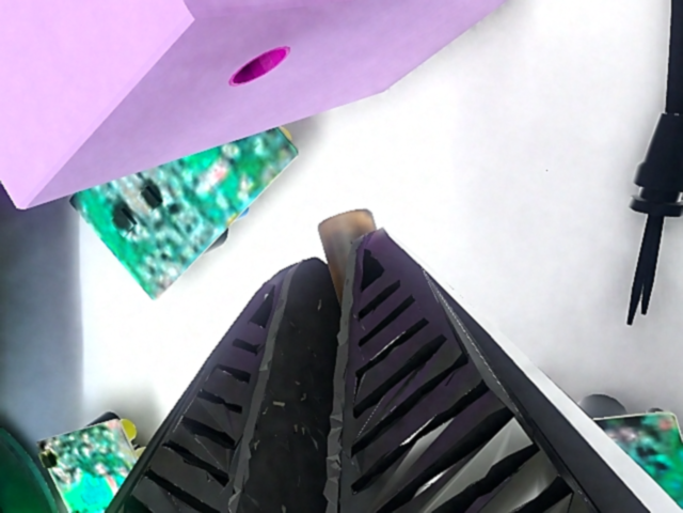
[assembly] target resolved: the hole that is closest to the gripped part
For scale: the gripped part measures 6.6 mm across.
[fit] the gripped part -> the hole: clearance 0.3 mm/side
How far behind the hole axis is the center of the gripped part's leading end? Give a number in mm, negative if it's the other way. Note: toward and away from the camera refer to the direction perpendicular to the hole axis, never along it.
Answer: -2
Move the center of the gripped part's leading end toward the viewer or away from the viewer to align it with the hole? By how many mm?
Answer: Away, 2 mm
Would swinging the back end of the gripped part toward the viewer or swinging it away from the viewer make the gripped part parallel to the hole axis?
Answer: Away
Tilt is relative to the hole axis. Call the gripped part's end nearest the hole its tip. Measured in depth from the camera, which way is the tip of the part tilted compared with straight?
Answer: Away from the camera
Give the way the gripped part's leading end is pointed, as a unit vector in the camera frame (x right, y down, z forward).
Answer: [-0.28, -0.95, 0.16]
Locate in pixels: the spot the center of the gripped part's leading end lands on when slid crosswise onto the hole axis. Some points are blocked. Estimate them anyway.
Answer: (346, 217)
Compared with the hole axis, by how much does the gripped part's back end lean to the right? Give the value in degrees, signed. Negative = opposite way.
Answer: -13
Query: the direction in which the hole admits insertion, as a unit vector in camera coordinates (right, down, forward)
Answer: [-0.50, -0.86, -0.03]
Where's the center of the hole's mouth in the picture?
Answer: (259, 66)
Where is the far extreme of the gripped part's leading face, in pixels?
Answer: (345, 224)
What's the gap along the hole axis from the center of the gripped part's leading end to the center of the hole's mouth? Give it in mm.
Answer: 21 mm
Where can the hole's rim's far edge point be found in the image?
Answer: (263, 73)
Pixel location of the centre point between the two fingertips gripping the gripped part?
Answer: (354, 258)
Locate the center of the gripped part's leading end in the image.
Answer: (343, 218)
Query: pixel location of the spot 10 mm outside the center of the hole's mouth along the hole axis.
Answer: (302, 139)
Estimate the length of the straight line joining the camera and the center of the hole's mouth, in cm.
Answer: 8.6 cm
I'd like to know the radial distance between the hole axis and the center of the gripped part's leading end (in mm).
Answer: 2 mm
